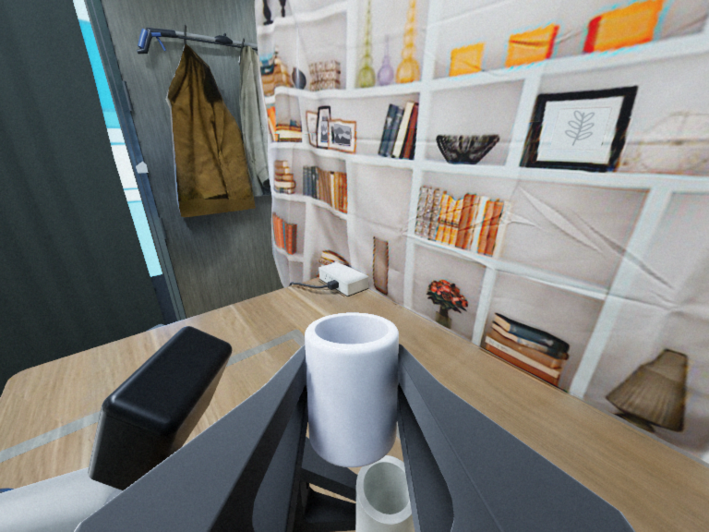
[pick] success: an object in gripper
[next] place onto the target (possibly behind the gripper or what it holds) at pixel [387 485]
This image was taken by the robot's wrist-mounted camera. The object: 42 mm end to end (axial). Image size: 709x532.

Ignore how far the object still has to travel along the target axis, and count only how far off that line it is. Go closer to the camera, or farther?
Closer.

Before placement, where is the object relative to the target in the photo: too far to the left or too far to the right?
It's too far to the left.

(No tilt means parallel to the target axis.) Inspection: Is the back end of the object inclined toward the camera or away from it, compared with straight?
The back end is inclined 12° away from the camera.
